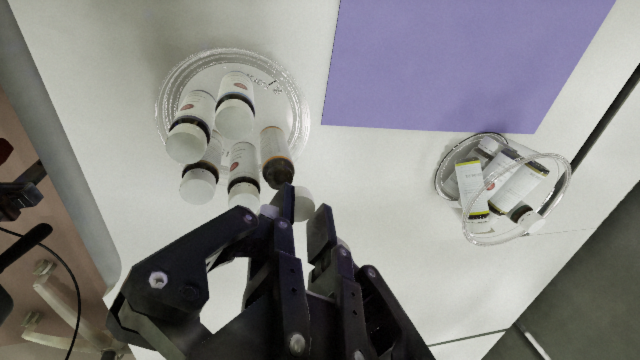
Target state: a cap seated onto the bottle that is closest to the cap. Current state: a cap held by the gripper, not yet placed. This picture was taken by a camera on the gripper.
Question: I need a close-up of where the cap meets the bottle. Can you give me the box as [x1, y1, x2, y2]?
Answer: [230, 130, 330, 230]
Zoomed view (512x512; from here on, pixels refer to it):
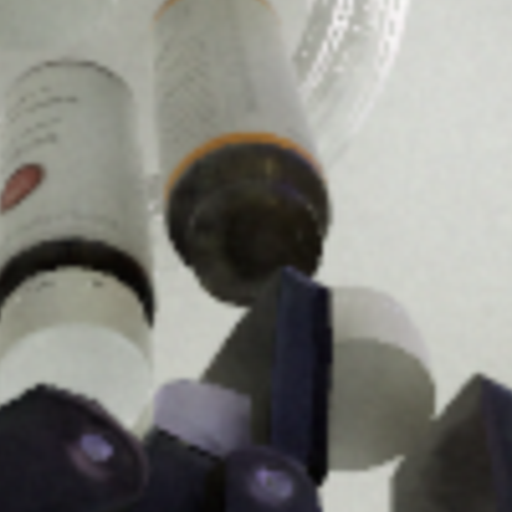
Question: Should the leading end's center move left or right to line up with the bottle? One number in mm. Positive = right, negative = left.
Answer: -8.7
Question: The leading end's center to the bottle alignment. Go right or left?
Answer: Left
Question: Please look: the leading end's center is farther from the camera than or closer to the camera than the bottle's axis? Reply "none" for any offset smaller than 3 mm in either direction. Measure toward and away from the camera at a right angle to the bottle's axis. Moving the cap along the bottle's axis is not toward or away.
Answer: Farther
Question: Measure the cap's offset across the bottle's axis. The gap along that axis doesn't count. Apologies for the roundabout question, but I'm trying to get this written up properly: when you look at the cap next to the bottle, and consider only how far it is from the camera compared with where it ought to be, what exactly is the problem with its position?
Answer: It's too far from the camera
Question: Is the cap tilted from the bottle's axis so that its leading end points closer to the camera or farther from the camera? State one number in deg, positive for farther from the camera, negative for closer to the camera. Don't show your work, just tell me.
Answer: 5
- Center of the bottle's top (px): (257, 255)
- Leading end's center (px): (343, 349)
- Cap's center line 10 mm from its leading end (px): (352, 392)
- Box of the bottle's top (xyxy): [190, 200, 322, 308]
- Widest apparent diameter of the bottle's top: 133 px
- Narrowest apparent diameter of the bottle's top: 107 px
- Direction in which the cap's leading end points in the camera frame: [-0.19, -0.50, 0.85]
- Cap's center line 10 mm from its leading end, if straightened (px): (355, 396)
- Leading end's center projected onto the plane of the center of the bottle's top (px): (328, 289)
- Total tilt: 5°
